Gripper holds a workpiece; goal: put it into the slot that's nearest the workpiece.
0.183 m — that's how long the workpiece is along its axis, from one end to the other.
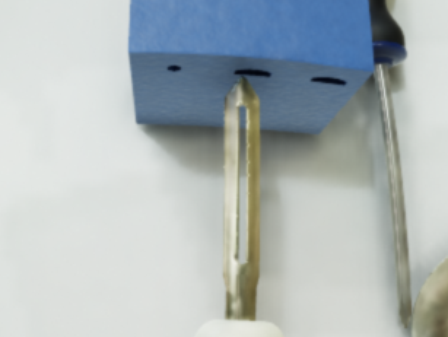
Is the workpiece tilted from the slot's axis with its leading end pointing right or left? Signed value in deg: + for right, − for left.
+1

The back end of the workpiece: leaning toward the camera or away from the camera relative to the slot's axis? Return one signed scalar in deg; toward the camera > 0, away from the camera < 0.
-1

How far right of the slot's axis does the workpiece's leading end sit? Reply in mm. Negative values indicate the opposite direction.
-3

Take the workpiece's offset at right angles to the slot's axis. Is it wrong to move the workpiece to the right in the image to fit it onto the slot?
No

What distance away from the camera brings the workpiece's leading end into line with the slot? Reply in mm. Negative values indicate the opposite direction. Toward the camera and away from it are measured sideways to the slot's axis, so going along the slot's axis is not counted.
+1
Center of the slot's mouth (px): (253, 72)
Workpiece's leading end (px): (242, 76)
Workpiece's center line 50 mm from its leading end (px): (240, 246)
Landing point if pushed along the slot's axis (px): (242, 70)
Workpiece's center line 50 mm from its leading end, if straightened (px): (242, 246)
